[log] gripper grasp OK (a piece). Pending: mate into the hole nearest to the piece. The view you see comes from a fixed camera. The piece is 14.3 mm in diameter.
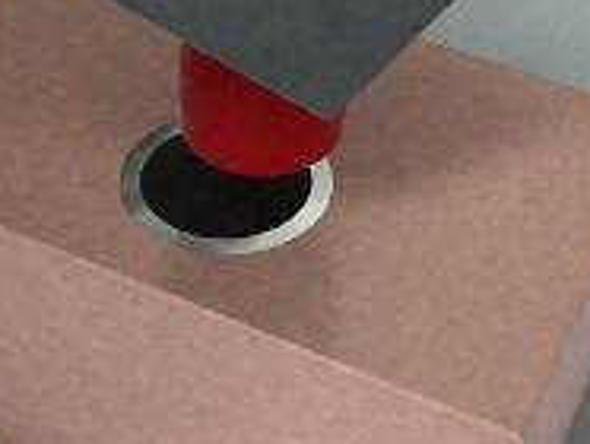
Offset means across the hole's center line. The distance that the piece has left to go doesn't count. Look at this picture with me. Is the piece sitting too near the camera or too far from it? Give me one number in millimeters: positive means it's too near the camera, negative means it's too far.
+1.6 mm

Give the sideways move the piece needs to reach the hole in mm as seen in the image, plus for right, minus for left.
-3.2 mm

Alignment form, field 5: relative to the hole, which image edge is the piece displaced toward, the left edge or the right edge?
Right edge
